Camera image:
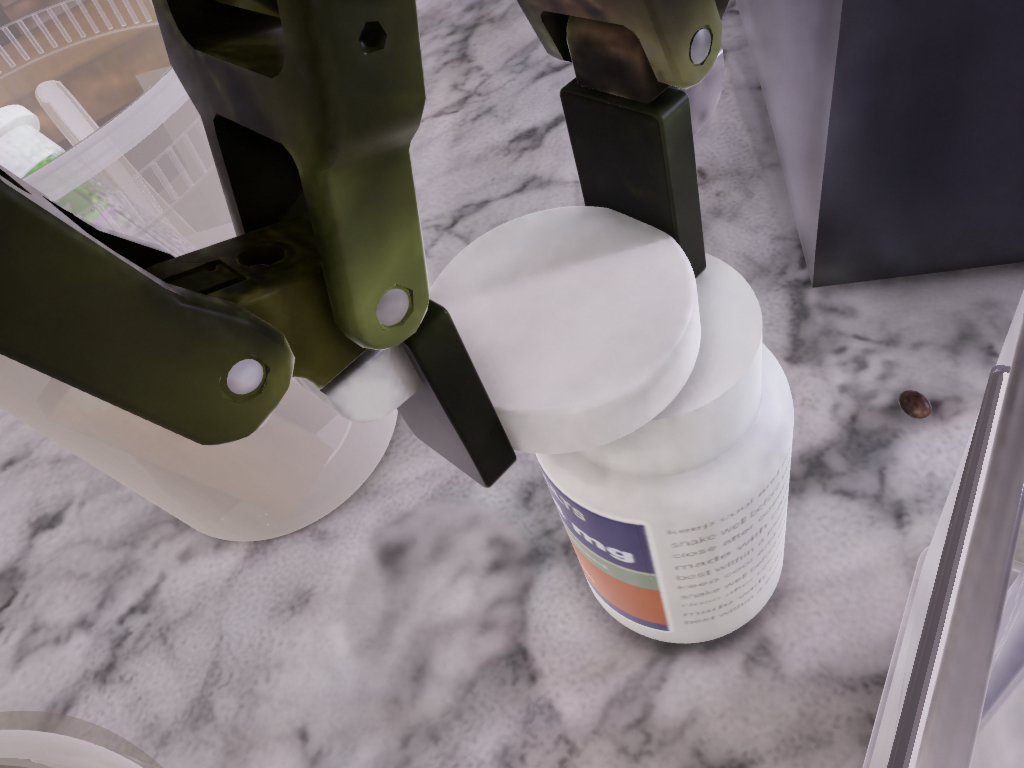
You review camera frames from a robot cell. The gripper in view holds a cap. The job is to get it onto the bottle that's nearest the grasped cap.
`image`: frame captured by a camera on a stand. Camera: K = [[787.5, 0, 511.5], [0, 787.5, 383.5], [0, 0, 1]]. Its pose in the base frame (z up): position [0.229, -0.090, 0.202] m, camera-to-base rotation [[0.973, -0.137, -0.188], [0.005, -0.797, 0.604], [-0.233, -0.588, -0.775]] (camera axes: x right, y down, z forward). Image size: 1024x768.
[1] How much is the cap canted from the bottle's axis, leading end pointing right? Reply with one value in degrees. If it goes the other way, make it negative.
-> 1
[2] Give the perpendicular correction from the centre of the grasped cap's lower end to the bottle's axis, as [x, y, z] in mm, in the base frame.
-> [13.7, 3.6, 0.0]
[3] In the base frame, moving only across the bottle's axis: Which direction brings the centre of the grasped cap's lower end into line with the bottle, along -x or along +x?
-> +x
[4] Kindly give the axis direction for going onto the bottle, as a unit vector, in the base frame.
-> [0.00, 0.00, -1.00]
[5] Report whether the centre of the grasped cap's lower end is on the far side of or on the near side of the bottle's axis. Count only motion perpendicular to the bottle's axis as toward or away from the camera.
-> near side
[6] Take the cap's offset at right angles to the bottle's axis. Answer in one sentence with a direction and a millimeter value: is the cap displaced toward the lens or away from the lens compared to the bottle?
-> It is displaced 2.2 mm toward the lens.
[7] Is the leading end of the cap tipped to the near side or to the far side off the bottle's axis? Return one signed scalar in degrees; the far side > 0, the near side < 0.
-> -1
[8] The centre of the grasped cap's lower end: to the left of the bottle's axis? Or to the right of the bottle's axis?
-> left
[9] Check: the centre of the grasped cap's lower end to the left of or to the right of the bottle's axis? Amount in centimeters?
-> left, 1.40 cm
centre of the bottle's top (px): [642, 325]
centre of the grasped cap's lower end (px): [564, 341]
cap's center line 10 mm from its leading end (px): [552, 302]
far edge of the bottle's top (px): [622, 247]
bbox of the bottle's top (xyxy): [530, 245, 761, 420]
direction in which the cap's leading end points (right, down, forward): [0.24, 0.60, 0.77]
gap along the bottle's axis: 0.30 cm
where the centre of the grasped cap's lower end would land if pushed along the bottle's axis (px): [567, 352]
